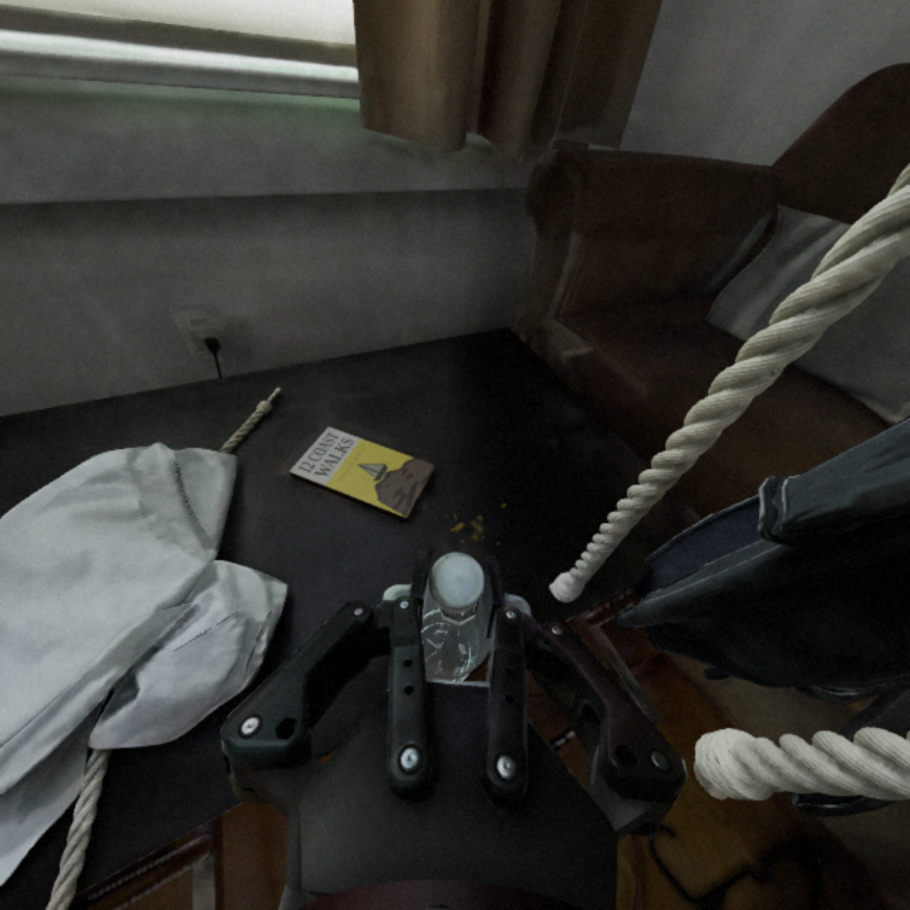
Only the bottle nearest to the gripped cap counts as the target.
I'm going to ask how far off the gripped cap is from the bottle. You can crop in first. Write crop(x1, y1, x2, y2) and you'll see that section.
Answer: crop(360, 510, 510, 660)
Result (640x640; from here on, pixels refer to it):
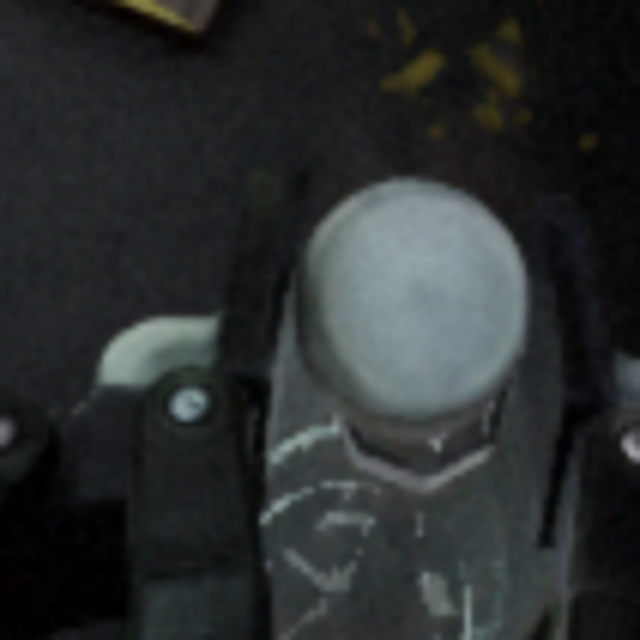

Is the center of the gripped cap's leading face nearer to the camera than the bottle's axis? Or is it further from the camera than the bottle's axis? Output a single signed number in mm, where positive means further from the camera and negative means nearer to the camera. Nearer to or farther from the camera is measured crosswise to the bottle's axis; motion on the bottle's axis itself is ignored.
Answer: 5

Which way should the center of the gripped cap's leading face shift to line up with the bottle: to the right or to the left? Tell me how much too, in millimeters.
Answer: 4 mm right

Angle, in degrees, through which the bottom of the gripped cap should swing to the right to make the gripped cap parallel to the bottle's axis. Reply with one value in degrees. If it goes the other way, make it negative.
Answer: -1
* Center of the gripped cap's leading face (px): (407, 318)
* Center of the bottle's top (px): (420, 374)
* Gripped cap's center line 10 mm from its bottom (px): (412, 297)
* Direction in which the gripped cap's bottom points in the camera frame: [-0.06, 0.58, 0.81]

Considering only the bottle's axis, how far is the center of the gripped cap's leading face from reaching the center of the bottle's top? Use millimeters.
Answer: Unclear from this far: probably 0 to 12 mm. A closer look would settle it.
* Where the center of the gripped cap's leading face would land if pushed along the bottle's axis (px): (405, 325)
